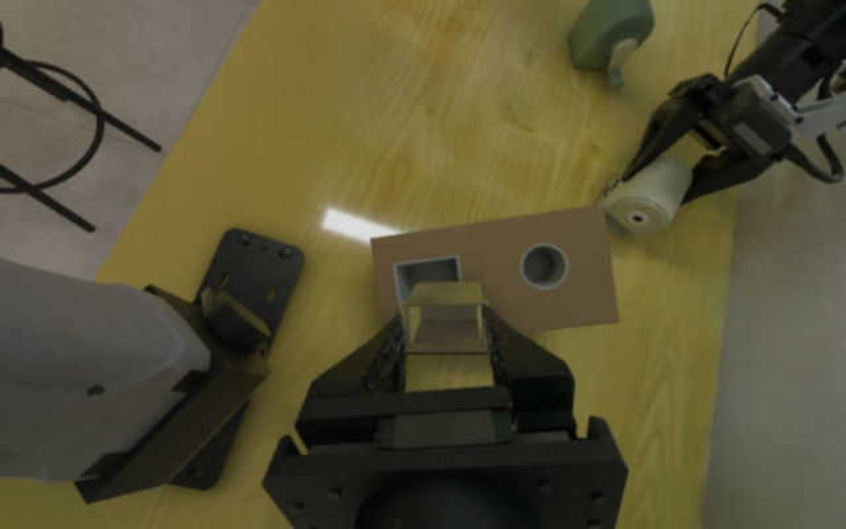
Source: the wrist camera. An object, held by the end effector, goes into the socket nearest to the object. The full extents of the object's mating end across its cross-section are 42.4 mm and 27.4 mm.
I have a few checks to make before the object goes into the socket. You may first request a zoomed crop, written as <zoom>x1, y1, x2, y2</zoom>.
<zoom>370, 210, 550, 390</zoom>
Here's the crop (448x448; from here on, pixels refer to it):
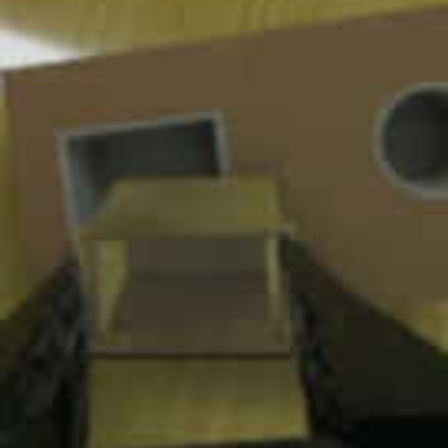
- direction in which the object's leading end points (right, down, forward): [0.12, -0.17, 0.98]
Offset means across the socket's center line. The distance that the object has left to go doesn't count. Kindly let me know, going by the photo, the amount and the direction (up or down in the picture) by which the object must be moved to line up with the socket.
Up, 13 mm
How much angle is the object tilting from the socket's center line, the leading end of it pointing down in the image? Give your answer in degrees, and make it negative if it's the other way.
-8
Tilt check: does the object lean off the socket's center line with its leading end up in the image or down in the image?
up
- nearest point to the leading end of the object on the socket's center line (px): (143, 178)
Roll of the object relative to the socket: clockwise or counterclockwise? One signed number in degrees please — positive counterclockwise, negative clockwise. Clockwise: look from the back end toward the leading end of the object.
-6
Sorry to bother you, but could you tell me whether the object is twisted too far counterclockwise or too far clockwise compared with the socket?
Clockwise
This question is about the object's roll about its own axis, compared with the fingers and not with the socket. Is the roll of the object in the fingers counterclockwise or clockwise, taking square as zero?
clockwise
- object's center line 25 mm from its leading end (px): (192, 253)
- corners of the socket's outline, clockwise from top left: (64, 137), (213, 117), (227, 216), (78, 234)
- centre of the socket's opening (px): (145, 176)
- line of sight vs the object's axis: 16°
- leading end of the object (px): (196, 225)
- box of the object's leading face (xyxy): [120, 175, 273, 273]
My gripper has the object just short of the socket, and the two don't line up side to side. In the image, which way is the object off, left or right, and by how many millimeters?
Right, 15 mm
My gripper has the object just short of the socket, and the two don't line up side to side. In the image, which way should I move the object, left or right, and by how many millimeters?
Left, 15 mm
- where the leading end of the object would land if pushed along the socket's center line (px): (197, 223)
